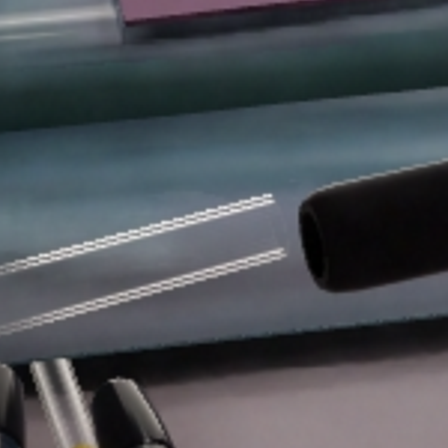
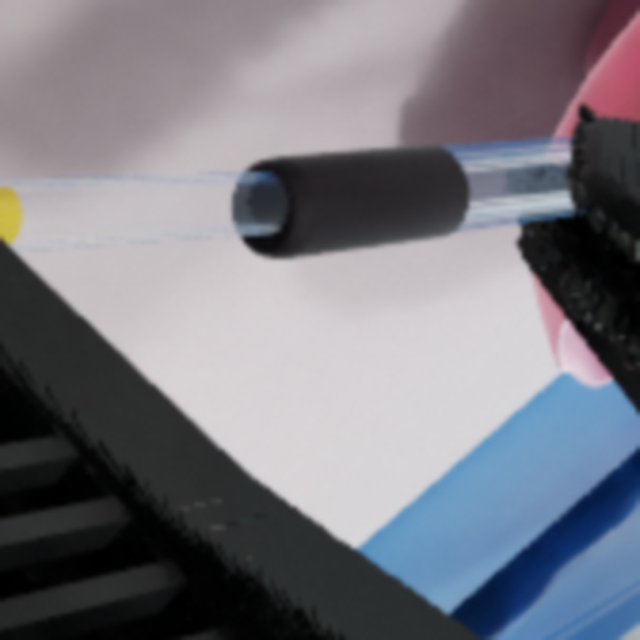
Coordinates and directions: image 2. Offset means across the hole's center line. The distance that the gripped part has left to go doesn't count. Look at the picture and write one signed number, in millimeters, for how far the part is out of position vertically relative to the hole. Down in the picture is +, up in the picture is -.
-1 mm
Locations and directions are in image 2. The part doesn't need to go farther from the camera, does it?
Yes, it does.
